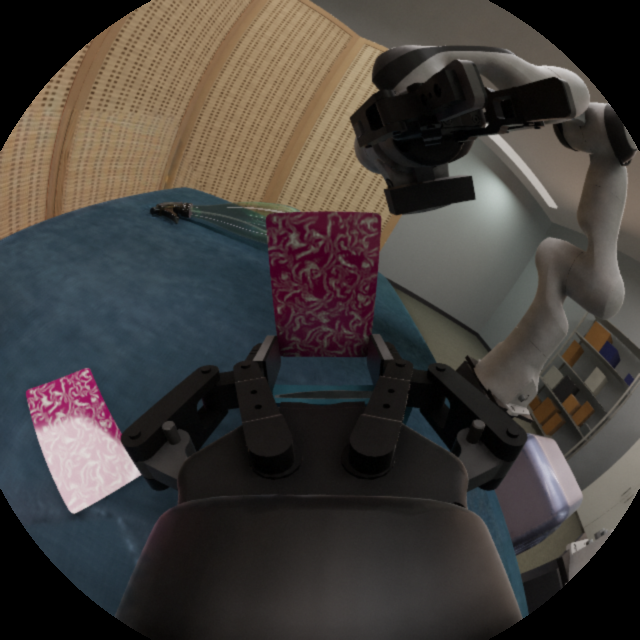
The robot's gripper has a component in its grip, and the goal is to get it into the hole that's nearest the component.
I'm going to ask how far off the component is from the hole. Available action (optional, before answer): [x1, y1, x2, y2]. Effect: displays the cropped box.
[220, 170, 490, 440]
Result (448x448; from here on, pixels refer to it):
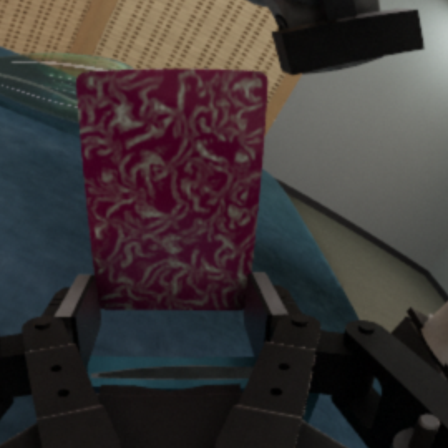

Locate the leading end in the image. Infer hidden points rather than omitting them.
[172, 310]

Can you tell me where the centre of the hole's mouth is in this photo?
[192, 372]

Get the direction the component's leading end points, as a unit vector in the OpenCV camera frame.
[0.01, 0.86, 0.50]

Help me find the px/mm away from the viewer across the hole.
2.2

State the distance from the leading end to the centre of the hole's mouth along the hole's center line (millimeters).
2.2 mm

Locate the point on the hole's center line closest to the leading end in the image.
[192, 368]

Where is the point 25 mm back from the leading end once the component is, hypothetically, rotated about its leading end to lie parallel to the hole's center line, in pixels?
[172, 254]

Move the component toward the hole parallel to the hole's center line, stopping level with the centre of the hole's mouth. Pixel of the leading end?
[172, 314]

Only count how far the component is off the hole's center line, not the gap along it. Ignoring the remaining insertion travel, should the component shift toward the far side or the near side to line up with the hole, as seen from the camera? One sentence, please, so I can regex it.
It should shift toward the near side.

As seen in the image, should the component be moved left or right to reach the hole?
Right

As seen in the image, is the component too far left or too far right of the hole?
Too far left

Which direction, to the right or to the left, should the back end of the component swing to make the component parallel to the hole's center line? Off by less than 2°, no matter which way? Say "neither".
neither
